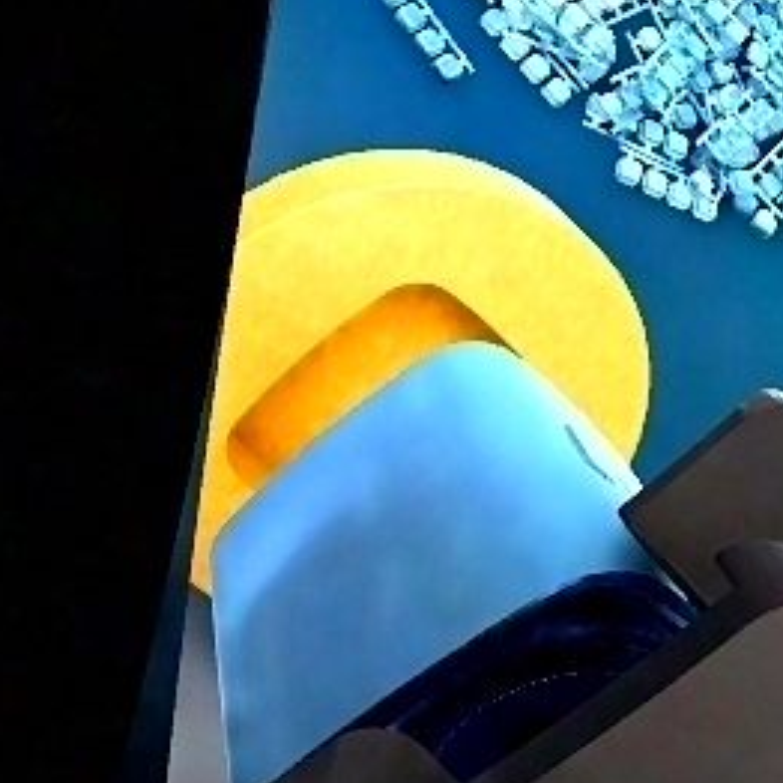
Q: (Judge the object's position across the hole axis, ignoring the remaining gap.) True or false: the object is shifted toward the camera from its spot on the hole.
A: True

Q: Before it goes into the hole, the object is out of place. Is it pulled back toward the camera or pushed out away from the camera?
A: Pulled back

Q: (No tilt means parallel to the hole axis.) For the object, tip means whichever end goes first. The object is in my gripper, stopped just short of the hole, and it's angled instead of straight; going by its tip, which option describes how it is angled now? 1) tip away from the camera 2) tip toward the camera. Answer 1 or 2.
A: 1

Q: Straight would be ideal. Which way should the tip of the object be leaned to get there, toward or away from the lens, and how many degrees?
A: Toward the lens, 2°
